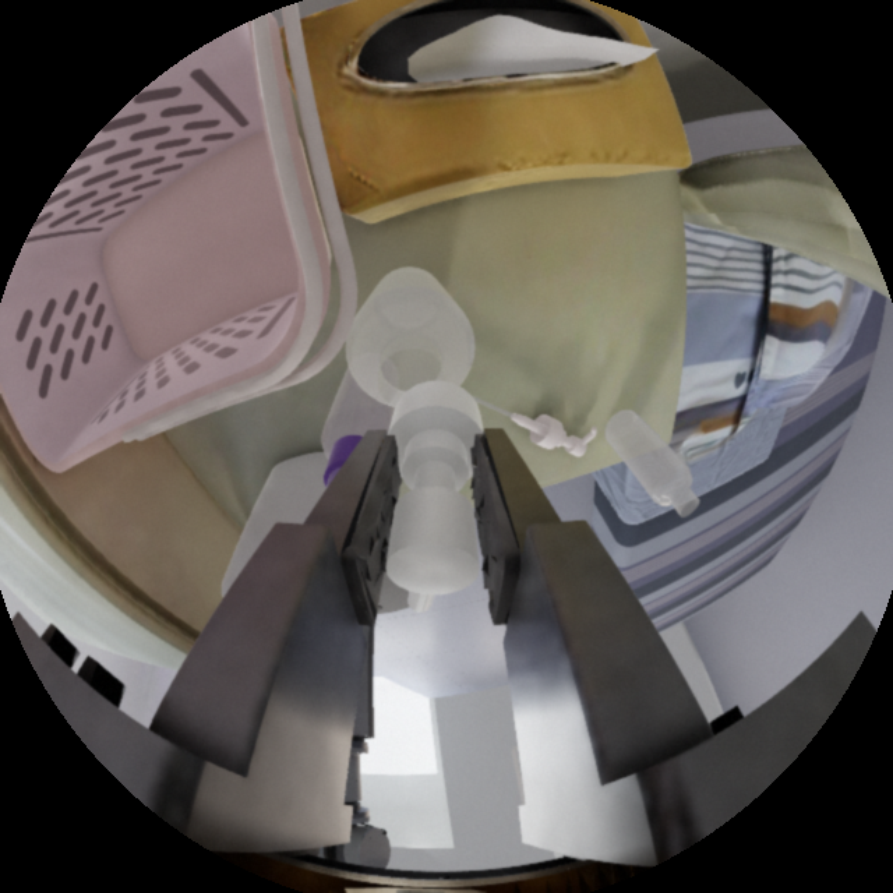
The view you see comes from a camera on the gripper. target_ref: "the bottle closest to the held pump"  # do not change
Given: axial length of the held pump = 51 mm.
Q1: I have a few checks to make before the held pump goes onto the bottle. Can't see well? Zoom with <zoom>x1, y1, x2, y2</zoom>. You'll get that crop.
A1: <zoom>290, 310, 640, 660</zoom>
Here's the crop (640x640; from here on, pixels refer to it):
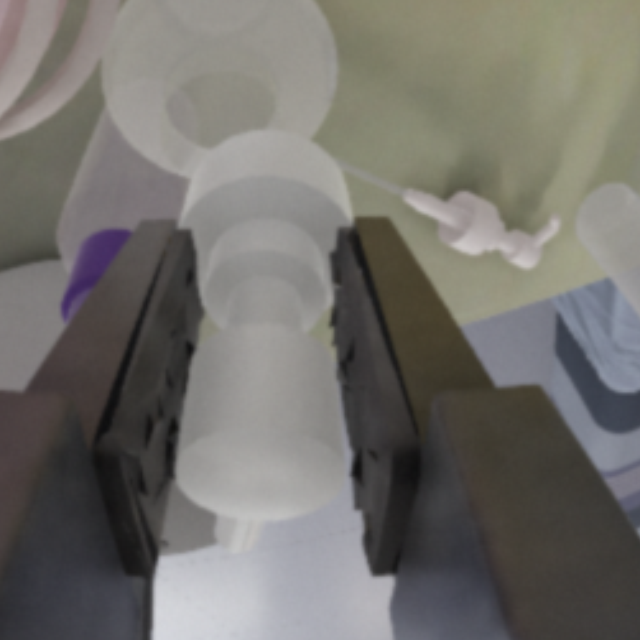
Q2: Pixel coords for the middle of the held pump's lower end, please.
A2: [268, 201]
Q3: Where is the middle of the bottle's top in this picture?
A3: [220, 98]
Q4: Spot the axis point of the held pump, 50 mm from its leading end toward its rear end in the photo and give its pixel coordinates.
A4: [255, 485]
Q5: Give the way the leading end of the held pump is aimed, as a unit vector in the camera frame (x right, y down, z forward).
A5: [0.00, -0.59, 0.81]
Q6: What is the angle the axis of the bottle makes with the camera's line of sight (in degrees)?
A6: 20.8°
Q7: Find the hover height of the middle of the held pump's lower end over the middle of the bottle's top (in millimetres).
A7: 16.2 mm
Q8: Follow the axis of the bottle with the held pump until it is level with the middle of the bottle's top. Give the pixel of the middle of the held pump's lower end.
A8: [260, 155]
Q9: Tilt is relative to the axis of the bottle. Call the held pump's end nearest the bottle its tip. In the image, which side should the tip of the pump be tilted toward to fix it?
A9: Left
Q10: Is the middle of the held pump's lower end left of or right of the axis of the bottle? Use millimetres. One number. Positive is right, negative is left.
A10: 5.7
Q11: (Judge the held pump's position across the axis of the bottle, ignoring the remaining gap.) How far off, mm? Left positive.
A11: -5.7 mm
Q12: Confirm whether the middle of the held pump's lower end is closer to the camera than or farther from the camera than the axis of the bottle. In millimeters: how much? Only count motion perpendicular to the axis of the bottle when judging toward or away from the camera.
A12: farther, 11.8 mm
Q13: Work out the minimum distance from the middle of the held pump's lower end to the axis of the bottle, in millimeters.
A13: 13.1 mm
